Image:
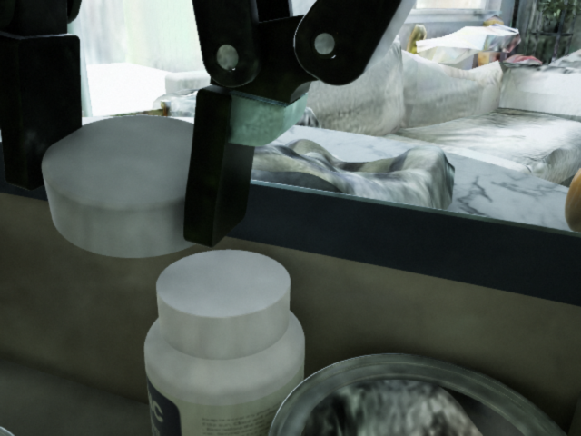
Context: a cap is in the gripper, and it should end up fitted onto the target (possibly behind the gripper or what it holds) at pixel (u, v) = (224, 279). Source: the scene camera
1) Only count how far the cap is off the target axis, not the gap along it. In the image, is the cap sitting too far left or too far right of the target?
Left
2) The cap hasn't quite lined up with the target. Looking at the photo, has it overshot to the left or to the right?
It has overshot to the left.
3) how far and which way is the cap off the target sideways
22 mm left
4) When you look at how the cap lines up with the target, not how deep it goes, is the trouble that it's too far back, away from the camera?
No
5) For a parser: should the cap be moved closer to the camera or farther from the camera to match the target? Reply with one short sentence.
It should be moved farther from the camera.
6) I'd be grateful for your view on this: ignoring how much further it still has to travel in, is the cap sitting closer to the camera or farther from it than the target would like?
closer
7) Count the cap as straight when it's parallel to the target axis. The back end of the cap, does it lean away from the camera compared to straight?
No
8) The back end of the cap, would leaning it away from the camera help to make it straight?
Yes
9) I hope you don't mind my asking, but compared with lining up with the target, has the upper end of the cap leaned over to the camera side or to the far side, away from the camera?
Camera side
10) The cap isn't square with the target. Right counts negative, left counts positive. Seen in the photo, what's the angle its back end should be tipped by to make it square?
2°
